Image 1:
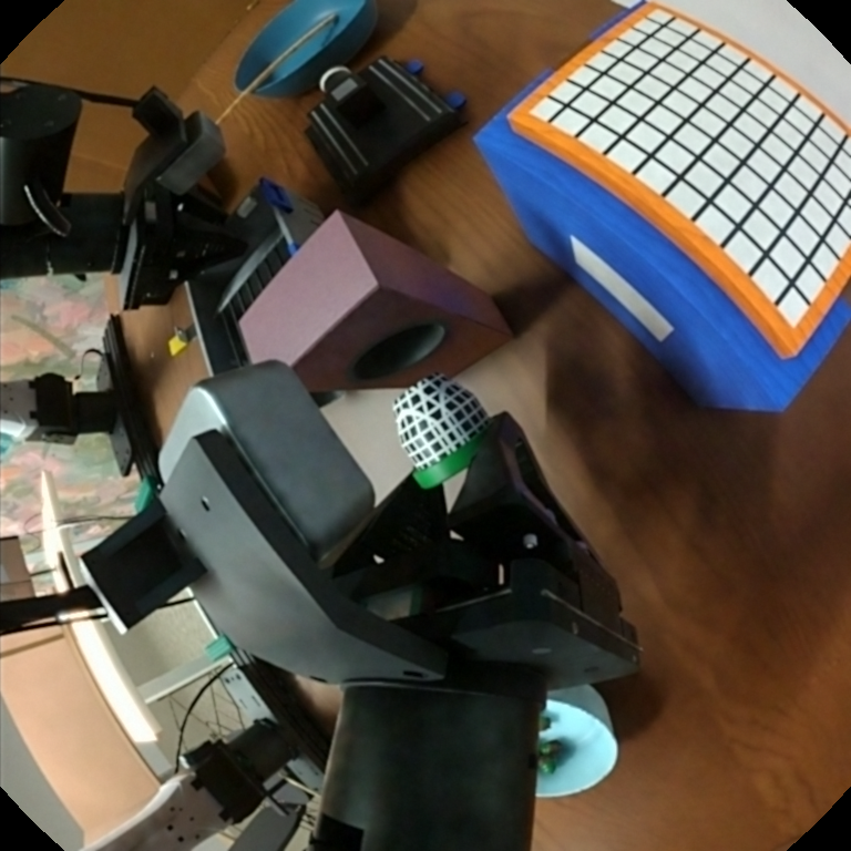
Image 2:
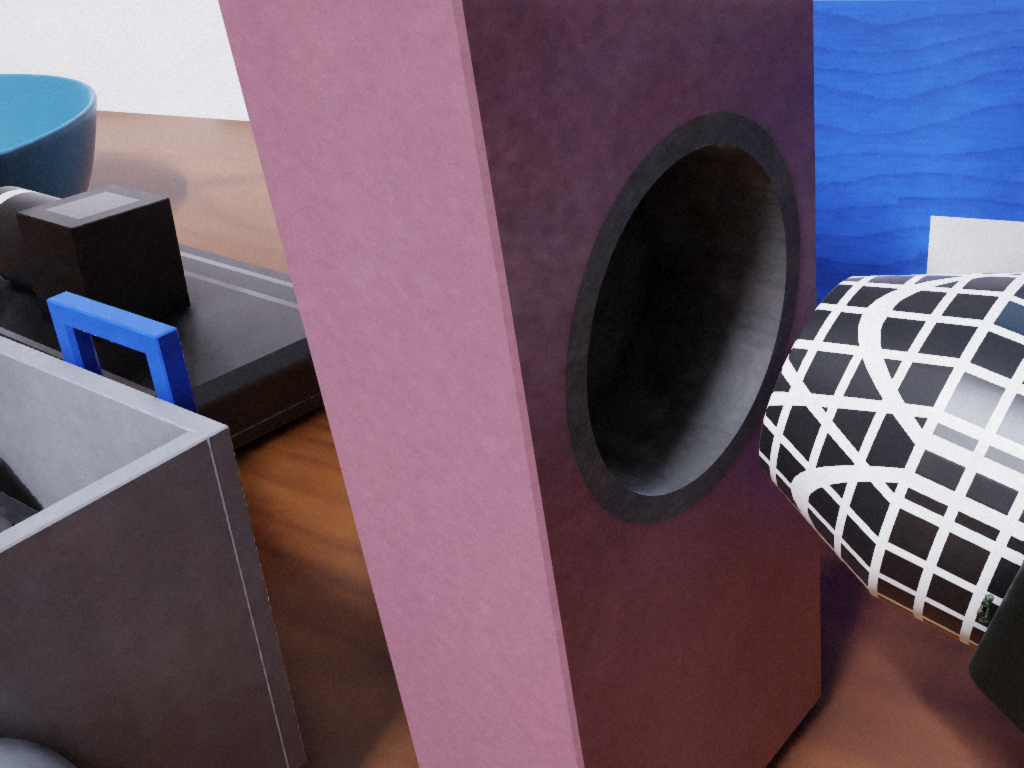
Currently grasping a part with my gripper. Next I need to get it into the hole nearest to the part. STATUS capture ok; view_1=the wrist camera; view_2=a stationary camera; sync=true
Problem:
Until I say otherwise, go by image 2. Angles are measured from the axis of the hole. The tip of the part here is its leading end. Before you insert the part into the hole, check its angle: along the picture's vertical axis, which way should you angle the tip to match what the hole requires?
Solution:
Down
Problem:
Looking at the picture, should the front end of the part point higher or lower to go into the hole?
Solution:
lower
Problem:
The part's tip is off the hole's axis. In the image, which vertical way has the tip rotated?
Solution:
Up
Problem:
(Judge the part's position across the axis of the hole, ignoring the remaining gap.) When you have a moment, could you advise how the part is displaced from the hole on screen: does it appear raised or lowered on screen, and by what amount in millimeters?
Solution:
Lowered, 2.5 mm
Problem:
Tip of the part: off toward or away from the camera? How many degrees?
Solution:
Toward, 9°
